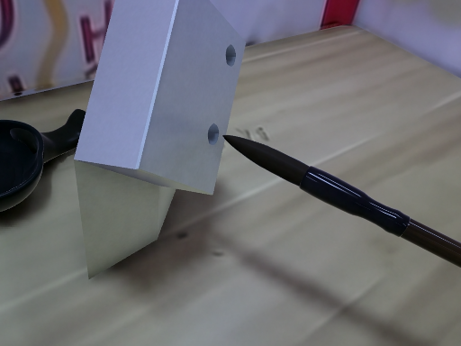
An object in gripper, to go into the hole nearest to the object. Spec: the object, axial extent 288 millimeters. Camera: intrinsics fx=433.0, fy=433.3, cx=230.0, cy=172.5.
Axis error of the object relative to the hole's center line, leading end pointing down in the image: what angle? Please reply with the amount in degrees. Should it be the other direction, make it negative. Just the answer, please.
-20

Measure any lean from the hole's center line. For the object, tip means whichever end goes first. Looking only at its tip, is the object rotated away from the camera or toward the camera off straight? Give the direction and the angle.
Toward the camera, 12°

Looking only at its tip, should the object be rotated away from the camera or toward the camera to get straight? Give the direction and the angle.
Away from the camera, 12°

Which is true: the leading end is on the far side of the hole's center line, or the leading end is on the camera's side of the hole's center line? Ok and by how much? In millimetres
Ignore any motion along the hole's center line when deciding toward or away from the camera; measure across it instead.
camera's side, 0.5 mm

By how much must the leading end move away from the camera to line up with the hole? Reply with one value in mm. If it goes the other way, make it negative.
0.5

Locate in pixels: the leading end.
(222, 135)

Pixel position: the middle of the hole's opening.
(213, 134)

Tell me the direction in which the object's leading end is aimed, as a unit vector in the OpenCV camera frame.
[-0.86, -0.45, 0.23]

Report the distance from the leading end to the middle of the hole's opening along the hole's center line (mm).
4.6 mm

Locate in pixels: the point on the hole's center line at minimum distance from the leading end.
(223, 135)

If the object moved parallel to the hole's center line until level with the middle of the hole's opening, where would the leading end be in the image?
(212, 134)

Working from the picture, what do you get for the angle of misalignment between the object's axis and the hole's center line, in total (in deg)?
23°
